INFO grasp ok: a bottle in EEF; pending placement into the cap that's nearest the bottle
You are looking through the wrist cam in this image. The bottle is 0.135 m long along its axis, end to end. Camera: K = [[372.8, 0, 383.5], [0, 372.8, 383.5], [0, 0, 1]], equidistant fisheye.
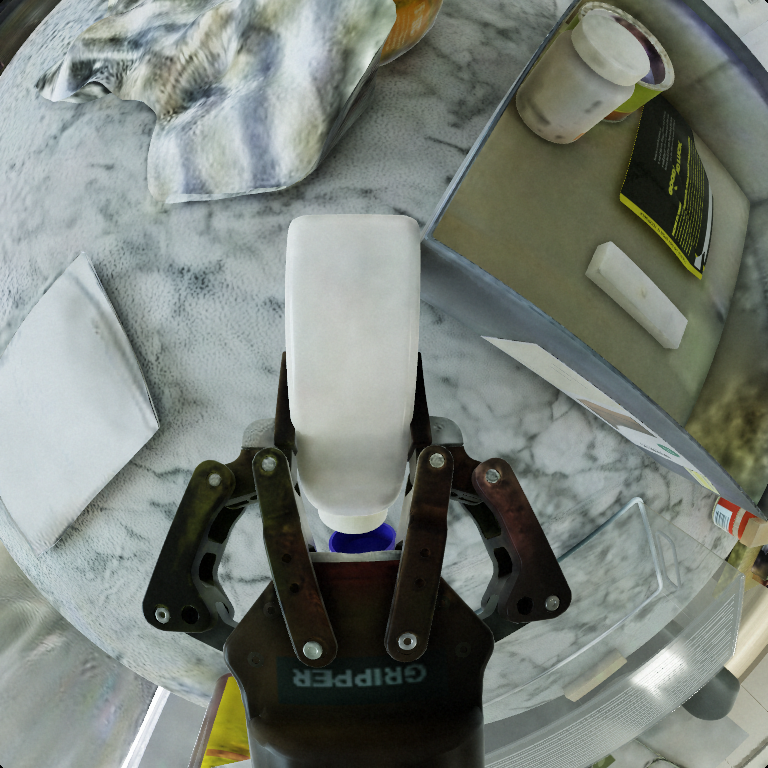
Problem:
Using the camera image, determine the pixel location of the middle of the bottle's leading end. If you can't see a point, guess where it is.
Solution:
x=352, y=509

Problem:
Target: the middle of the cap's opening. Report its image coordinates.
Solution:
x=362, y=539

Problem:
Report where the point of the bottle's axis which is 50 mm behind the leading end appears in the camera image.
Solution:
x=352, y=423

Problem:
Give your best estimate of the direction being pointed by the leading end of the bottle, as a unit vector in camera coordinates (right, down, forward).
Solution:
[-0.04, 0.91, 0.41]

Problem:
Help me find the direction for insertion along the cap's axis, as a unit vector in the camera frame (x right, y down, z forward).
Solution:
[0.14, 0.97, 0.22]

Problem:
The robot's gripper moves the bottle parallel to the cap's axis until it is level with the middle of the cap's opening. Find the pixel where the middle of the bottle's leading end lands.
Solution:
x=362, y=556

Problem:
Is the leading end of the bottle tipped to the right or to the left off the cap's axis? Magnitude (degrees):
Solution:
Left, 8 deg

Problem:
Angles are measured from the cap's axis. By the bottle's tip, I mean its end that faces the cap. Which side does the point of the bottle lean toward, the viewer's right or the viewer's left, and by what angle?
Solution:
The viewer's left, 8°

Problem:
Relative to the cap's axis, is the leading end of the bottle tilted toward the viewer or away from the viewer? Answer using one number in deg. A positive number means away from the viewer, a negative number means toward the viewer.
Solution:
+13

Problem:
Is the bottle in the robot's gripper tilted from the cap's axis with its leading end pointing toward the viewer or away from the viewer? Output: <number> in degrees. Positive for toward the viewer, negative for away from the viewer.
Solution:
-13

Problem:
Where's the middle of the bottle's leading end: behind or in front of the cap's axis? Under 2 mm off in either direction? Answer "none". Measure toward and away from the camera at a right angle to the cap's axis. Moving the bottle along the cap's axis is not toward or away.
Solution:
In front

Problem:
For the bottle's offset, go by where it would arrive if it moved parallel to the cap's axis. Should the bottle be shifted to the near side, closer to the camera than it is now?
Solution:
No

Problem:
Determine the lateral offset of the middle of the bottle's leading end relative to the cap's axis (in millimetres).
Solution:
16.2 mm
